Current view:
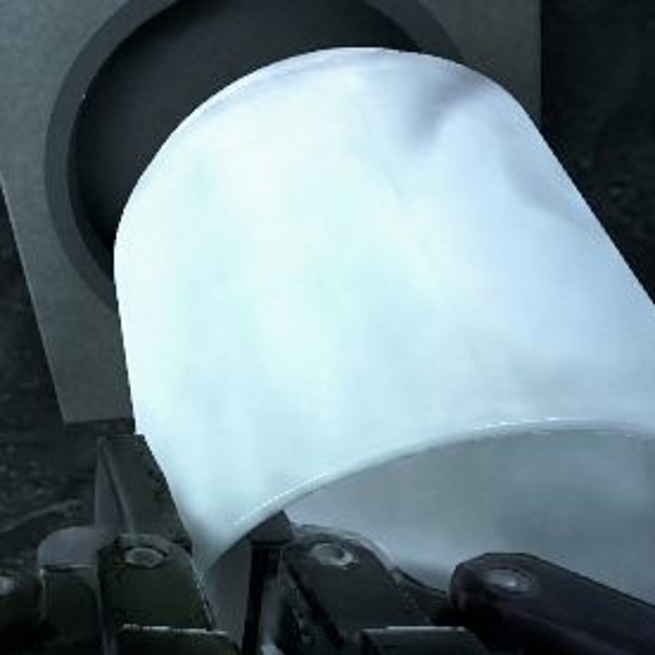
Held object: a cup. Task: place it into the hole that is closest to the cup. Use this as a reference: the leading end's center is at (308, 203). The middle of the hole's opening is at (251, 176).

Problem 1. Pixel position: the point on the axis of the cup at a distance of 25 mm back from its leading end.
(339, 291)

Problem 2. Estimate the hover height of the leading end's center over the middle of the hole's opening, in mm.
16.0

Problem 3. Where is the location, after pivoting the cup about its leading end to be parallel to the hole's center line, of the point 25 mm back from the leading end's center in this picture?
(310, 259)

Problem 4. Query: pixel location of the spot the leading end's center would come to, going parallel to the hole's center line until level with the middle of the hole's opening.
(306, 173)

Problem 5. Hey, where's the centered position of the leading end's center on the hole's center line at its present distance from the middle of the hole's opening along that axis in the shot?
(249, 206)

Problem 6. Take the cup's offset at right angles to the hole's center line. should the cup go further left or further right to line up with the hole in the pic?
further left

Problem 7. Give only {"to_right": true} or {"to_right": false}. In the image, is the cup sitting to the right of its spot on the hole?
{"to_right": true}

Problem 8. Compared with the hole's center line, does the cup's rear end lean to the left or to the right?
right

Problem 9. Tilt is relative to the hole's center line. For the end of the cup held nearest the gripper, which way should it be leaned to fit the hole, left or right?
left

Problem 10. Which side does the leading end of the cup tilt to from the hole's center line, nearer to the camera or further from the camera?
nearer

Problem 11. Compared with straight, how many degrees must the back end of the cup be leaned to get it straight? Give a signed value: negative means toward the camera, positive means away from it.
-17°

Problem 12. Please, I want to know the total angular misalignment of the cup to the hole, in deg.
20
